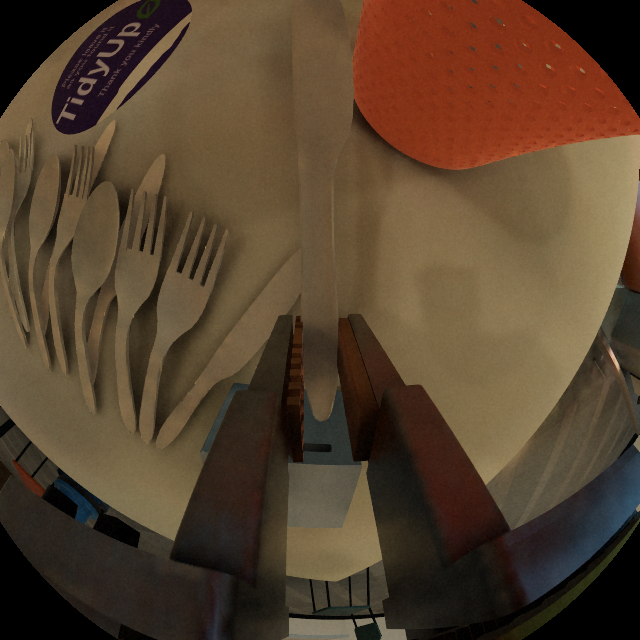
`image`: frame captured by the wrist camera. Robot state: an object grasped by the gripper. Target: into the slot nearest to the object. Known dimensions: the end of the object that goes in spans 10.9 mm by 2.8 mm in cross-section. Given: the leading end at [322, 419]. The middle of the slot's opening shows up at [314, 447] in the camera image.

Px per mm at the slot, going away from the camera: 1.9
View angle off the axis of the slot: 45°
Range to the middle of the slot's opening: 9.9 cm
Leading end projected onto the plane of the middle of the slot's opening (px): [319, 442]
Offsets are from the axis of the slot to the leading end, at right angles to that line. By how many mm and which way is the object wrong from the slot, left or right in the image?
1.4 mm right
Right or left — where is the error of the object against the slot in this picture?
Right
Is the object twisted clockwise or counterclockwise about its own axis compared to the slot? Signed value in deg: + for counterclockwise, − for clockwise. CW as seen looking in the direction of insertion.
1
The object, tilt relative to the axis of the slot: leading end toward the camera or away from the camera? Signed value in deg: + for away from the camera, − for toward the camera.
7
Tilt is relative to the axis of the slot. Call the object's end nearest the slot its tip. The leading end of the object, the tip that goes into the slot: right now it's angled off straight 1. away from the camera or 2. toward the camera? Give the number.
1
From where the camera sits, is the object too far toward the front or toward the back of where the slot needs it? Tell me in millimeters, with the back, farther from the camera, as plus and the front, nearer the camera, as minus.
+3.3 mm
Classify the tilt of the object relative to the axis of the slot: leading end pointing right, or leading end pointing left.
Right
